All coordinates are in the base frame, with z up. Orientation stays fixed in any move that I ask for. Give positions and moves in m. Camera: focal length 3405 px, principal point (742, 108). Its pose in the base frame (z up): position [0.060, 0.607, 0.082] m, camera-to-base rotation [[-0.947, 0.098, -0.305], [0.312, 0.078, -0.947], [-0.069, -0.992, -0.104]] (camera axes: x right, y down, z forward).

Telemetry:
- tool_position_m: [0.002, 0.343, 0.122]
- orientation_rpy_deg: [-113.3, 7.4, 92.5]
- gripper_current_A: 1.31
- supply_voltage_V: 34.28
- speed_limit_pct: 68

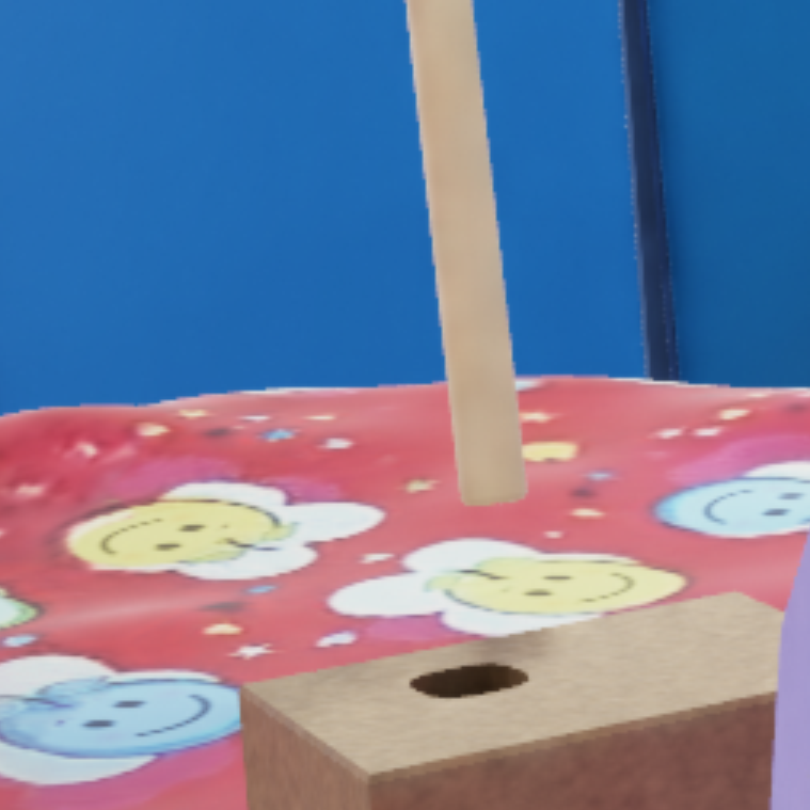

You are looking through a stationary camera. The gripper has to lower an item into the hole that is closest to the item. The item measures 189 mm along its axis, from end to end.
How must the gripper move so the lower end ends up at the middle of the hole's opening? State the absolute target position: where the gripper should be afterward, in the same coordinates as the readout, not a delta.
[0.006, 0.348, 0.111]

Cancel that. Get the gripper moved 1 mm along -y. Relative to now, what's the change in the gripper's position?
[0.000, -0.001, 0.000]

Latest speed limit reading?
68%
